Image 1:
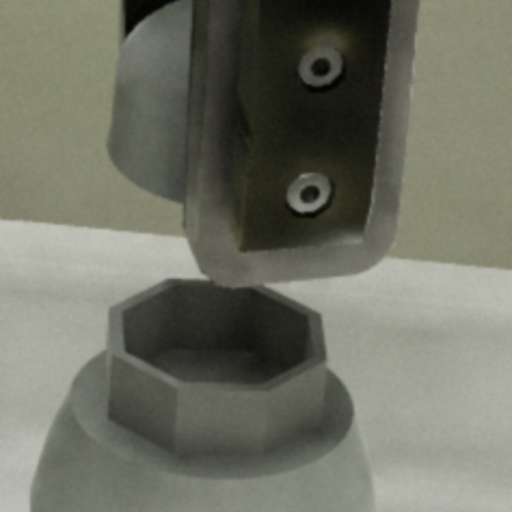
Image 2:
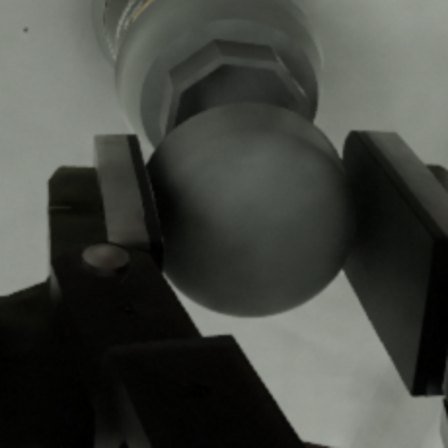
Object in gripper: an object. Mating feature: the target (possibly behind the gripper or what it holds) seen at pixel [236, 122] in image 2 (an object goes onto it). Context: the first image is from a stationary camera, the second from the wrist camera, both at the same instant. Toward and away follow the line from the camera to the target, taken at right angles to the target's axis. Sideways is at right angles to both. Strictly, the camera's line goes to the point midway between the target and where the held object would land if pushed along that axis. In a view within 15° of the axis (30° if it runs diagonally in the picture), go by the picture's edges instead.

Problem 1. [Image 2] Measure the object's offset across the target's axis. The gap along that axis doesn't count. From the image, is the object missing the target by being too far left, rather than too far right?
Yes
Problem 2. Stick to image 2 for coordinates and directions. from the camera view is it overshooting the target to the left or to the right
to the left
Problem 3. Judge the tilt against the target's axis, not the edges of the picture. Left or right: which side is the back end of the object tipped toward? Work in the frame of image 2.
Right
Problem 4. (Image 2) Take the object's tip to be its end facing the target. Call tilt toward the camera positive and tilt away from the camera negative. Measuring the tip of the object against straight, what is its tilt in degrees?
-4°
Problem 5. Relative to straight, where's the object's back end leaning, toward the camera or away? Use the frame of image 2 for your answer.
It's leaning toward the camera.
